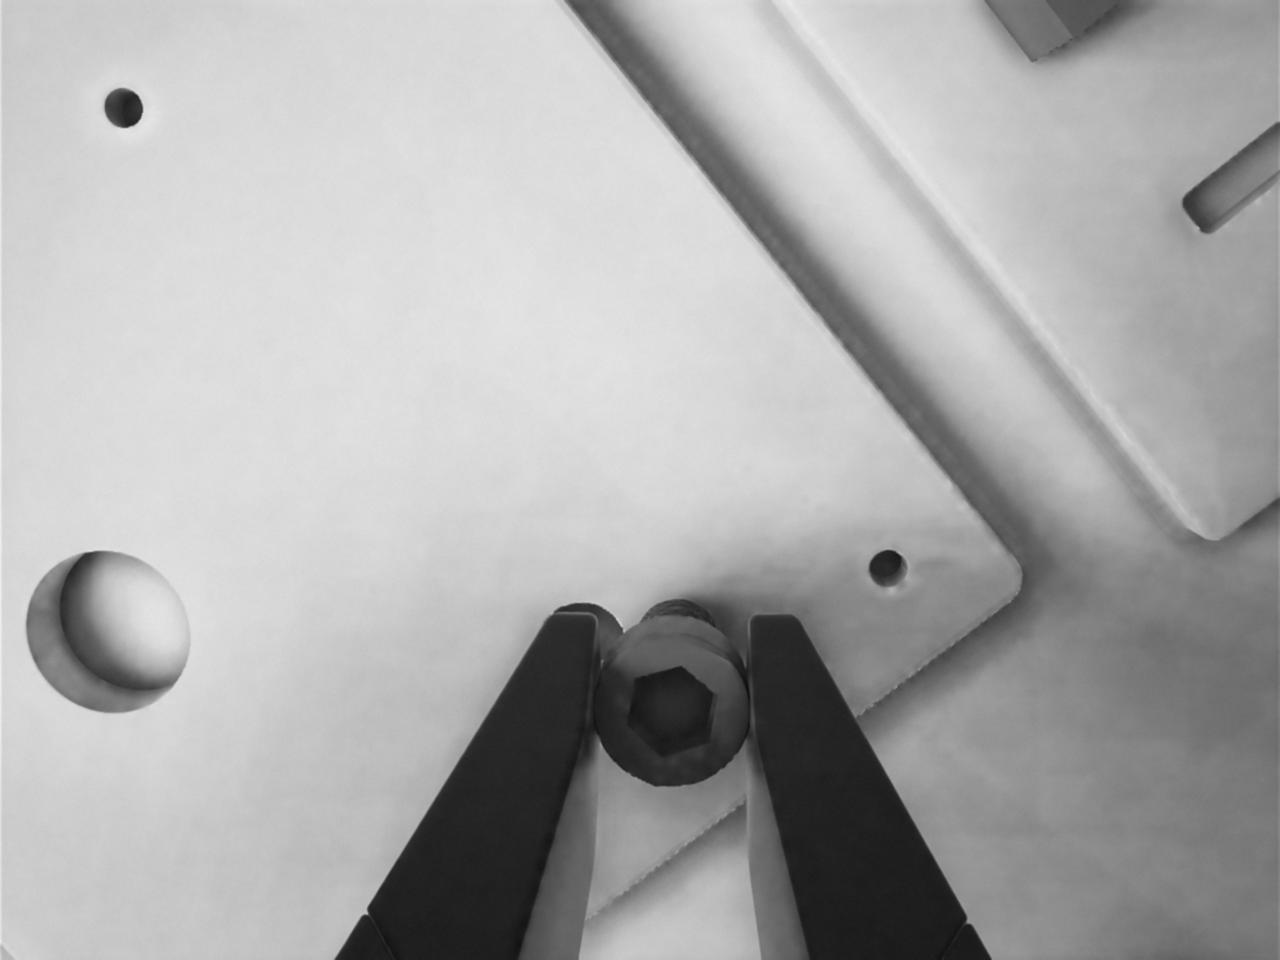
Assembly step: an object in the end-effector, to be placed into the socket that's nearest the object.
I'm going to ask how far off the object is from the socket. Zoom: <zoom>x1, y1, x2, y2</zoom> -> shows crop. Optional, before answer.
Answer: <zoom>430, 430, 880, 880</zoom>
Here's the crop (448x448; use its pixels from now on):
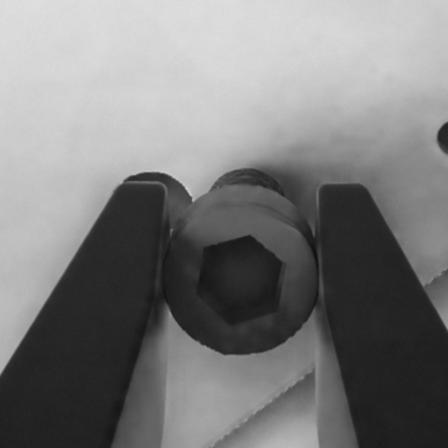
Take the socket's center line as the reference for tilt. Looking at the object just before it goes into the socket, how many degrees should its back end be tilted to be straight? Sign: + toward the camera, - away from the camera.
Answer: -4°
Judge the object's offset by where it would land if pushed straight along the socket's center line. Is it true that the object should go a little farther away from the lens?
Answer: Yes
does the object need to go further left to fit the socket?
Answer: yes
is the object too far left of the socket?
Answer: no
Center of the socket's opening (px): [151, 214]
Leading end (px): [245, 207]
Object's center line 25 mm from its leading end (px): [241, 270]
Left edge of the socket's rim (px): [108, 205]
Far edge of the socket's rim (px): [142, 256]
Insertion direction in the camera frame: [0.05, -0.16, 0.99]
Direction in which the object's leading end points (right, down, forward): [0.04, -0.10, 0.99]
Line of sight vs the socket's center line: 17°
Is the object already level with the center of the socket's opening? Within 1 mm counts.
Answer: Yes
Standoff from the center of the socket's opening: 0.5 mm
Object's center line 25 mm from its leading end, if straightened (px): [237, 288]
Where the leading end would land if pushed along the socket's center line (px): [246, 206]
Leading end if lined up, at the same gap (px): [150, 216]
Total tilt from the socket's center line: 4°
